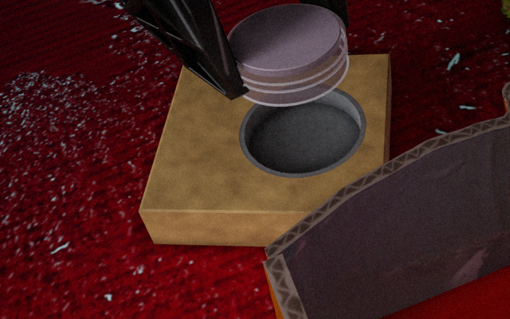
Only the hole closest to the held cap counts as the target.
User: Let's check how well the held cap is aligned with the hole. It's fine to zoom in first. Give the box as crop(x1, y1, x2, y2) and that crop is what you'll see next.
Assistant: crop(160, 0, 390, 230)
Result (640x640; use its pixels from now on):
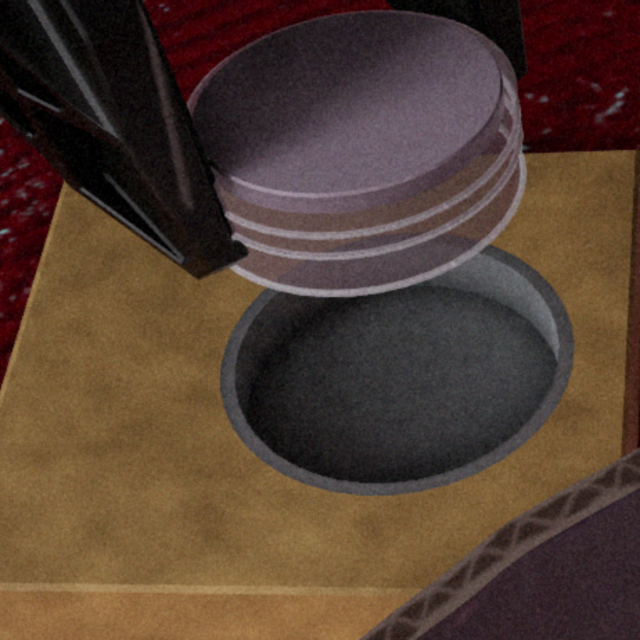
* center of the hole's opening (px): [394, 356]
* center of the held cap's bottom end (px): [361, 194]
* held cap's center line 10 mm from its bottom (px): [349, 123]
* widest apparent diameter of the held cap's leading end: 330 px
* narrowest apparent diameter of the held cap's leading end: 197 px
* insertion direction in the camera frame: [0.17, 0.65, 0.74]
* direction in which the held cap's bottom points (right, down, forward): [0.17, 0.71, 0.68]
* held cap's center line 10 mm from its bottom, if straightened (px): [349, 129]
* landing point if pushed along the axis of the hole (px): [393, 361]

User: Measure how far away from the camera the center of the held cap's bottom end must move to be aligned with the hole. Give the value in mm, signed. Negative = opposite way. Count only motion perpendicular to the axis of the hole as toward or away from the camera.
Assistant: 0.7

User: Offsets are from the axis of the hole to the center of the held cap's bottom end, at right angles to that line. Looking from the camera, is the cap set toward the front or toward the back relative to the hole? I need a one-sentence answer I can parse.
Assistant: It is set toward the front.

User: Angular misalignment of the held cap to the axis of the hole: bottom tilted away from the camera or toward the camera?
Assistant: toward

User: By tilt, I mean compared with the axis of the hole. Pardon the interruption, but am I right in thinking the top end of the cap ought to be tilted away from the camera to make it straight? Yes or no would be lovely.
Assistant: No
